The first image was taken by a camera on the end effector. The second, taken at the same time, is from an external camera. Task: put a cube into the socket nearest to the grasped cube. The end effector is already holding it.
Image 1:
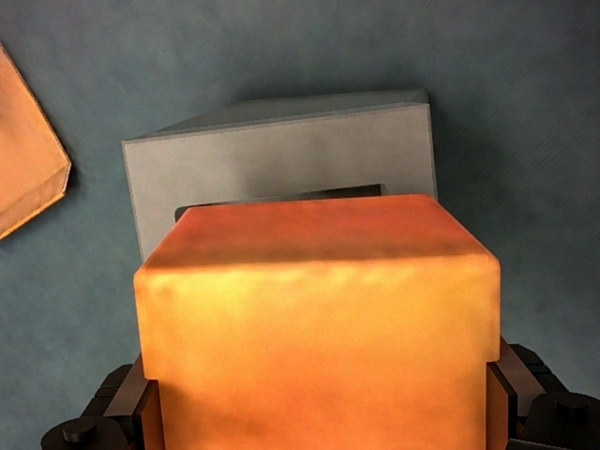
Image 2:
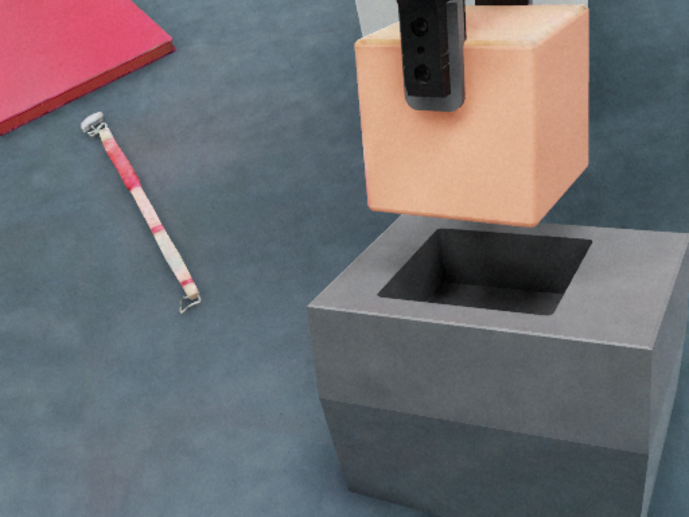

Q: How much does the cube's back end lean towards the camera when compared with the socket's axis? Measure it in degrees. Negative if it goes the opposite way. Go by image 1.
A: -1

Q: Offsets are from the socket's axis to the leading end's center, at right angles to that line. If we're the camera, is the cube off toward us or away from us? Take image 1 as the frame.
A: toward us

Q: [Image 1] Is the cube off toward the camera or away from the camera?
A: toward the camera

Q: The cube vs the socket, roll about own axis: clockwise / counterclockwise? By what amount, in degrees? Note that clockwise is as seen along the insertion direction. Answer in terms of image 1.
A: Clockwise, 3°

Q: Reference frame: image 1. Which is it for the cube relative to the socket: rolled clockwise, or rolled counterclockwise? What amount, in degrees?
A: Clockwise, 3°

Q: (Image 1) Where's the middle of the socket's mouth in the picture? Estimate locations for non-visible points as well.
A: (294, 296)

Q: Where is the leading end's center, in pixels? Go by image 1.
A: (315, 313)

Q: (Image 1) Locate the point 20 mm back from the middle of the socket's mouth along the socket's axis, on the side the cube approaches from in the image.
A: (293, 316)

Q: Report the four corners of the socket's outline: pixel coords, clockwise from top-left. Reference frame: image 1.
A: (173, 207), (389, 182), (408, 380), (204, 403)

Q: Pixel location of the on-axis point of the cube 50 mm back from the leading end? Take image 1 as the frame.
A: (321, 391)

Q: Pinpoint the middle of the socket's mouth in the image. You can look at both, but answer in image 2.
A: (488, 267)

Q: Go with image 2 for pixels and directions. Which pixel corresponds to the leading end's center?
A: (481, 188)

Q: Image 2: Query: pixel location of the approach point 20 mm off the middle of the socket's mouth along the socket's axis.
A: (486, 221)

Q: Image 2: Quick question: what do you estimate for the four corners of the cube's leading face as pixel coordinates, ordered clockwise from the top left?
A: (367, 211), (438, 155), (589, 167), (535, 230)

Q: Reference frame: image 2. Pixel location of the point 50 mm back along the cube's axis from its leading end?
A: (476, 65)

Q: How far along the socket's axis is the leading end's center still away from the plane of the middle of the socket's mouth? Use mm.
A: 31.2 mm

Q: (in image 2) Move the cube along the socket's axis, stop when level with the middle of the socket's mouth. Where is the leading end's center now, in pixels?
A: (484, 259)

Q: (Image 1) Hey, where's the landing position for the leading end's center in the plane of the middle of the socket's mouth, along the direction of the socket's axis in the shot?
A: (313, 283)

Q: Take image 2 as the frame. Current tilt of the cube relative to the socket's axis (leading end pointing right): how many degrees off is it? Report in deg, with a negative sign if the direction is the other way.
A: -1

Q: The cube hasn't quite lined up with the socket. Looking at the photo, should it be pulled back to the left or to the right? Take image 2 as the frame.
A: It should be pulled back to the right.

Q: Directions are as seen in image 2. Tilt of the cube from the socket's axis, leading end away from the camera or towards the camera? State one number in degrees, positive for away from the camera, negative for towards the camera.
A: 0
